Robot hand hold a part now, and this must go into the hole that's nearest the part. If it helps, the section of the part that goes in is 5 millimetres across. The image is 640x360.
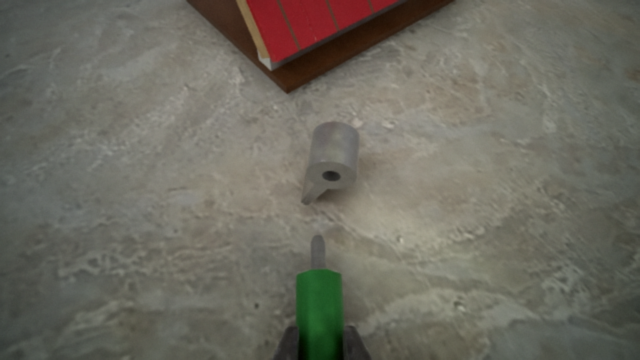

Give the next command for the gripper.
Swing the part's tail end 8 degrees left, pivoting on its leading end. Shift the part 2.1 mm right. Then slide it straight in.

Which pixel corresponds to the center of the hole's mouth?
(331, 176)

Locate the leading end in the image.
(317, 236)

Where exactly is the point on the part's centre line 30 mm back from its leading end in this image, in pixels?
(320, 332)

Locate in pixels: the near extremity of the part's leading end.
(317, 233)

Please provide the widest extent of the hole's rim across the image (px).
19 px

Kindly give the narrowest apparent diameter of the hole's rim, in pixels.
10 px

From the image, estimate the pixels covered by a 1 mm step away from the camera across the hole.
1.4

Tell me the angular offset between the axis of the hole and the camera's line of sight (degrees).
57 degrees

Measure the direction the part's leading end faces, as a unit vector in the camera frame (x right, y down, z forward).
[-0.03, -0.85, 0.53]

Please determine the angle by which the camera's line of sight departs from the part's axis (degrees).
67 degrees

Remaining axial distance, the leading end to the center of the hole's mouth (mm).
24.3 mm

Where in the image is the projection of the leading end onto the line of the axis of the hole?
(324, 236)

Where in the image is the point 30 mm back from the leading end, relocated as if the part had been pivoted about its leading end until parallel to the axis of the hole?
(305, 332)

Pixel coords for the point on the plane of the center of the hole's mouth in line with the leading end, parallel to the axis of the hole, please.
(325, 176)
